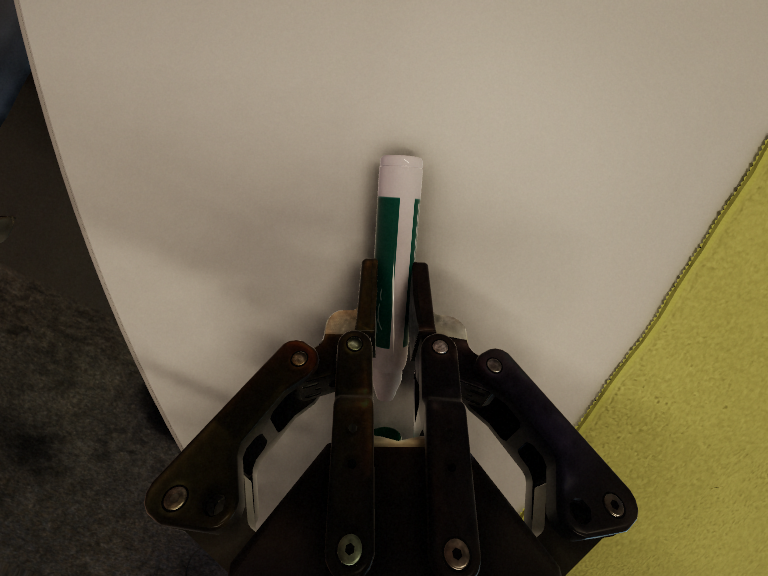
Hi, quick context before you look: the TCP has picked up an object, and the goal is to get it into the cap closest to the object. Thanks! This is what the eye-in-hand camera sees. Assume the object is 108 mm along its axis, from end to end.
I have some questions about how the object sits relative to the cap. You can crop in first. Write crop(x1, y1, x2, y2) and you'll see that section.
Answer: crop(260, 280, 460, 480)
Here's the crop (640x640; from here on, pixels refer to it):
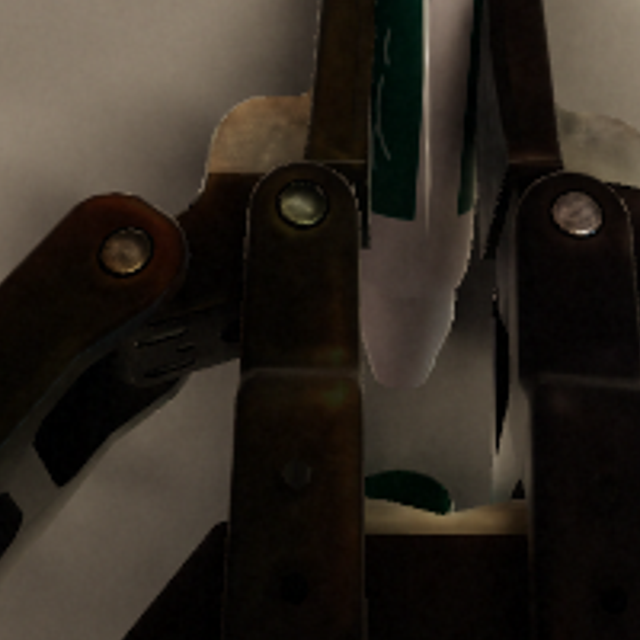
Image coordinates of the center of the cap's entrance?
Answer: (399, 500)
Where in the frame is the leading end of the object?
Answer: (400, 374)
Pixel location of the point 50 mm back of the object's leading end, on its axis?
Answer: (422, 51)
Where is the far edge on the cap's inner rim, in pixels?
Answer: (399, 471)
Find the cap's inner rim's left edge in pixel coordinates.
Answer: (350, 500)
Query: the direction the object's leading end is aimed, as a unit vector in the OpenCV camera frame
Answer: [-0.06, 0.97, 0.24]
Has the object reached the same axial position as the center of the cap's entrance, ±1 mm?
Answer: No
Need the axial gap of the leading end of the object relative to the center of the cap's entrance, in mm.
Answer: 20.2 mm
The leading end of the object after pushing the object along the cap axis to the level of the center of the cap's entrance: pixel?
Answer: (399, 494)
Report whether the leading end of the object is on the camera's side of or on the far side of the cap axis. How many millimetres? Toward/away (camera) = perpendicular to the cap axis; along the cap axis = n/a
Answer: Far side, 1.6 mm
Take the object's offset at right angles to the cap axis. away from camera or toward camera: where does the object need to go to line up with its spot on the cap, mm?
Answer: toward camera, 1.6 mm
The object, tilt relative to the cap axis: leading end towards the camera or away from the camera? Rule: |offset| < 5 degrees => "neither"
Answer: neither
